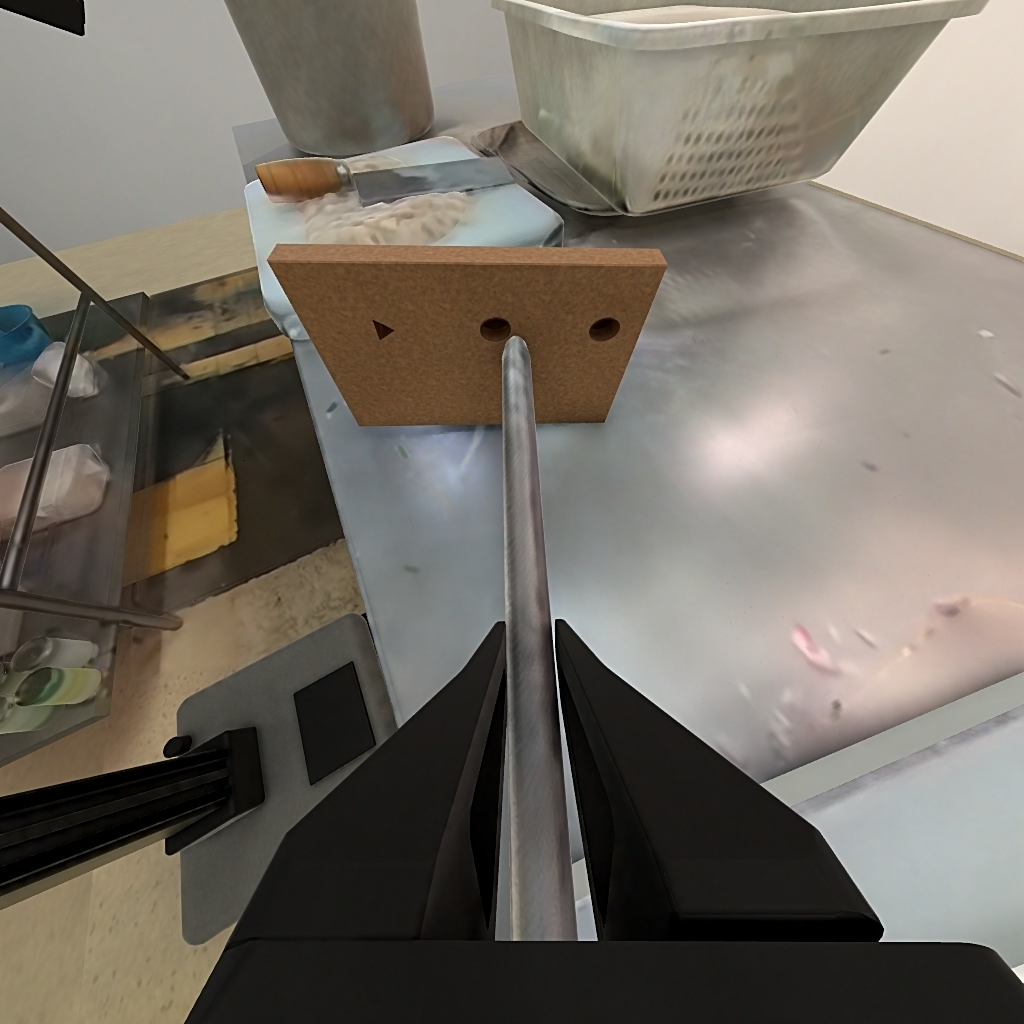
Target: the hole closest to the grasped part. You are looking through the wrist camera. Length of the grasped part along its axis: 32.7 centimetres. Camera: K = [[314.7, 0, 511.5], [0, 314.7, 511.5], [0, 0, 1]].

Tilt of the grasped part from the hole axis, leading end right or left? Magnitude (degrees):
1° right

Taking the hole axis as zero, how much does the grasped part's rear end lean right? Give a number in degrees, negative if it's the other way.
-1

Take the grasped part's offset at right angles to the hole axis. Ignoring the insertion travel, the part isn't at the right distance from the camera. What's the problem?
It's too close to the camera.

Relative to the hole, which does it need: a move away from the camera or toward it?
away

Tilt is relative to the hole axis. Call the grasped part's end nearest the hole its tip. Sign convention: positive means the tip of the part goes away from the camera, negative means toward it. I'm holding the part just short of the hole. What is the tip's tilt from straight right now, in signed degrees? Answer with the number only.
-4

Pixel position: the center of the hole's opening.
(495, 330)

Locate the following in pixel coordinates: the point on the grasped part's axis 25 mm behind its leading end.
(517, 374)

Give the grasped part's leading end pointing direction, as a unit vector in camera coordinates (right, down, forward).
[-0.03, -0.91, 0.40]

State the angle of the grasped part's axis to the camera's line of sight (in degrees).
38

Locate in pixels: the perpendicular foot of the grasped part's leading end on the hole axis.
(496, 349)

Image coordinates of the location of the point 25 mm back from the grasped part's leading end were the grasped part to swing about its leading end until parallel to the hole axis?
(518, 370)

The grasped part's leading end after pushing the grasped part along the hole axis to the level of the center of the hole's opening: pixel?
(513, 320)
